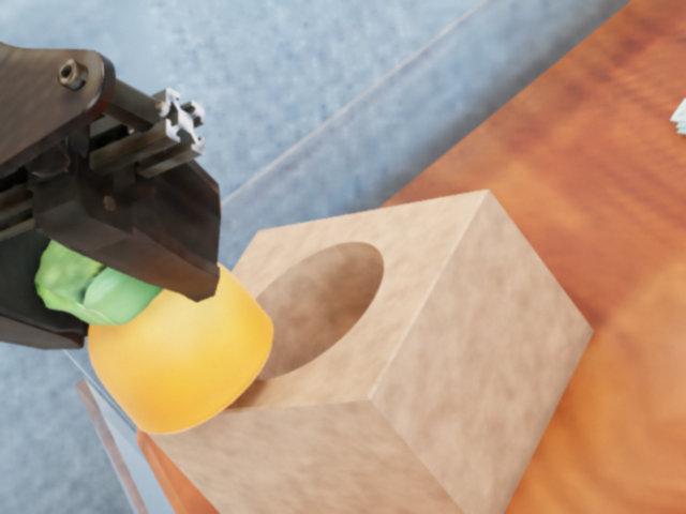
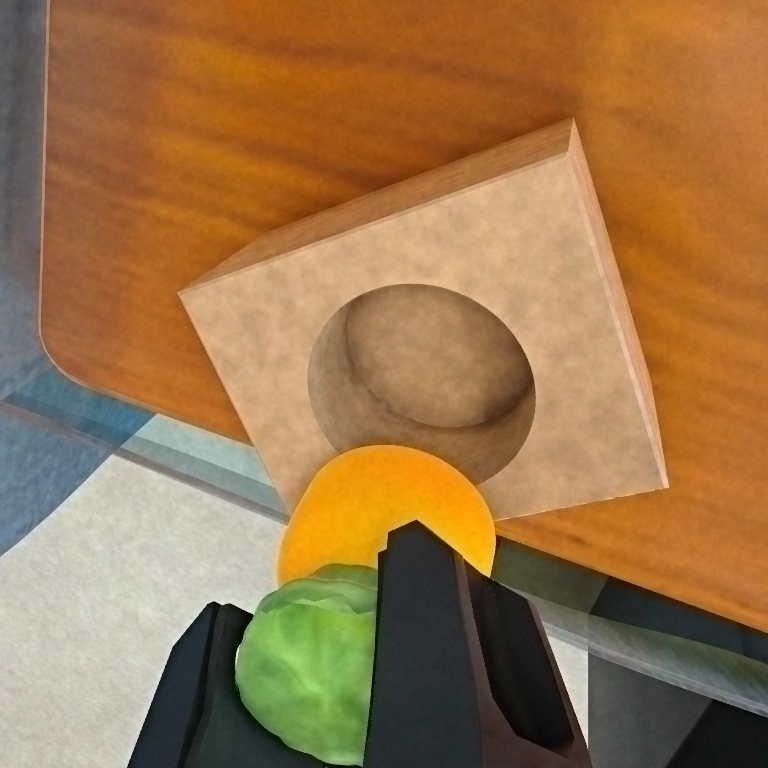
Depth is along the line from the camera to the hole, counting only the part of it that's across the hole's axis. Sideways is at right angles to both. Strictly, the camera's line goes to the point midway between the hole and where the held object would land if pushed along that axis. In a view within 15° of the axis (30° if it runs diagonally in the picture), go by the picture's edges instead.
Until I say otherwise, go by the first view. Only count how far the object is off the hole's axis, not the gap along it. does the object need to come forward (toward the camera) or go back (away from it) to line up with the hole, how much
back, 3.5 mm
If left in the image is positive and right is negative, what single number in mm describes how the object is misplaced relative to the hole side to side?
+25.6 mm
